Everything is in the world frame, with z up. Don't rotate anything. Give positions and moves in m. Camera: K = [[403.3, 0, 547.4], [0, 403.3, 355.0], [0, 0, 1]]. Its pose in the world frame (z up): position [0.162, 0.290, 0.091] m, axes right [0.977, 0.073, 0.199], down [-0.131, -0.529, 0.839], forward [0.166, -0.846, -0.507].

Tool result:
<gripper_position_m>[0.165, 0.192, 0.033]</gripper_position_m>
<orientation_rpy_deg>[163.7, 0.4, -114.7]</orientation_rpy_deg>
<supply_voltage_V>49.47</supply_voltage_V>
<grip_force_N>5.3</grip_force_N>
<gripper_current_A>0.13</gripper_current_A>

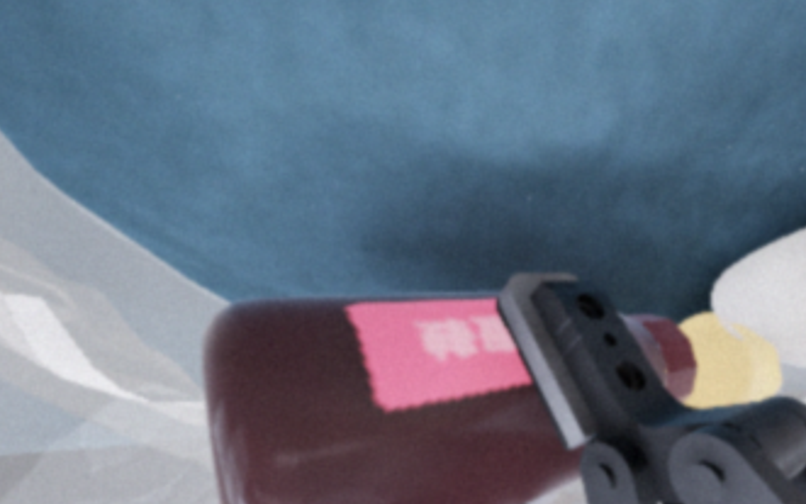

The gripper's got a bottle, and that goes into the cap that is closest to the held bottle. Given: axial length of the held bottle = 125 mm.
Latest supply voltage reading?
49.47 V
